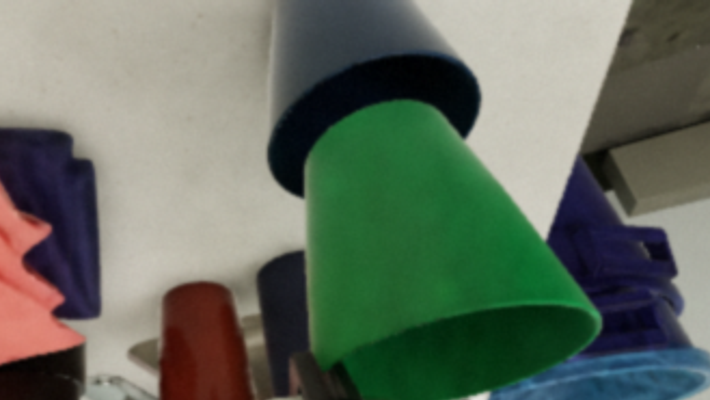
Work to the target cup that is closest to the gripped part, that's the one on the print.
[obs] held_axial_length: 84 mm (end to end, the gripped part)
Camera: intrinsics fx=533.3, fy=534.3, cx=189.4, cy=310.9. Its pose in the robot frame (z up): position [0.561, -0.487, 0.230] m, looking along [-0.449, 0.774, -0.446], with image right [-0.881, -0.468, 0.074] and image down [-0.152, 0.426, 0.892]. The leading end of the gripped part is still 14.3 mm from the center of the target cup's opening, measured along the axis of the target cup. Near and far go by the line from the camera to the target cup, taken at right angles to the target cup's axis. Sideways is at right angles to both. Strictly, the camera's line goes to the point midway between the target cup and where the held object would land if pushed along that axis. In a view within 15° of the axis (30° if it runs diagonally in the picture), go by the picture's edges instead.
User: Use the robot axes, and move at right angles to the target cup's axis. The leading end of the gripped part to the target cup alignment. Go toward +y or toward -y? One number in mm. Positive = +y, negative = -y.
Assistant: 4.2

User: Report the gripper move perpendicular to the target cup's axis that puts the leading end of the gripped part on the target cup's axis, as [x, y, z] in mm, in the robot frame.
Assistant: [-6.6, 4.2, 0.0]

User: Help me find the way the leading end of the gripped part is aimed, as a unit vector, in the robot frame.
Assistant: [0.01, 0.03, -1.00]

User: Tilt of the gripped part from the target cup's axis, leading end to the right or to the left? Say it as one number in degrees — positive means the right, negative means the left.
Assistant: -2

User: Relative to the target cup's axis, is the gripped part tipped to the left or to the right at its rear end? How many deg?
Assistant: 2 degrees right

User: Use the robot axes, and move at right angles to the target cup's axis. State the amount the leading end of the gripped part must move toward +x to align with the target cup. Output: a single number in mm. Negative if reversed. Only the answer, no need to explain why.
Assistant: -6.6

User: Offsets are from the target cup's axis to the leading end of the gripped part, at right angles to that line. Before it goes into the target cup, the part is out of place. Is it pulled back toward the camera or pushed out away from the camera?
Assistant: Pulled back

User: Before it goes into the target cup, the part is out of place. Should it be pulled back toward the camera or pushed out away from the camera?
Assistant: Pushed out
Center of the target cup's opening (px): (369, 140)
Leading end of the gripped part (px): (373, 156)
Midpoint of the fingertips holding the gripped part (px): (312, 378)
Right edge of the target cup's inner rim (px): (476, 99)
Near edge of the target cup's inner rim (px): (348, 67)
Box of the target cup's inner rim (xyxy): [271, 55, 475, 201]
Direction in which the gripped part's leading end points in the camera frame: [-0.10, -0.88, 0.47]
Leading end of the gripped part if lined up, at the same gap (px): (378, 168)
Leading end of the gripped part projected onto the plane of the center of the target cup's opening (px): (364, 127)
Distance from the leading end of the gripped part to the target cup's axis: 7.8 mm
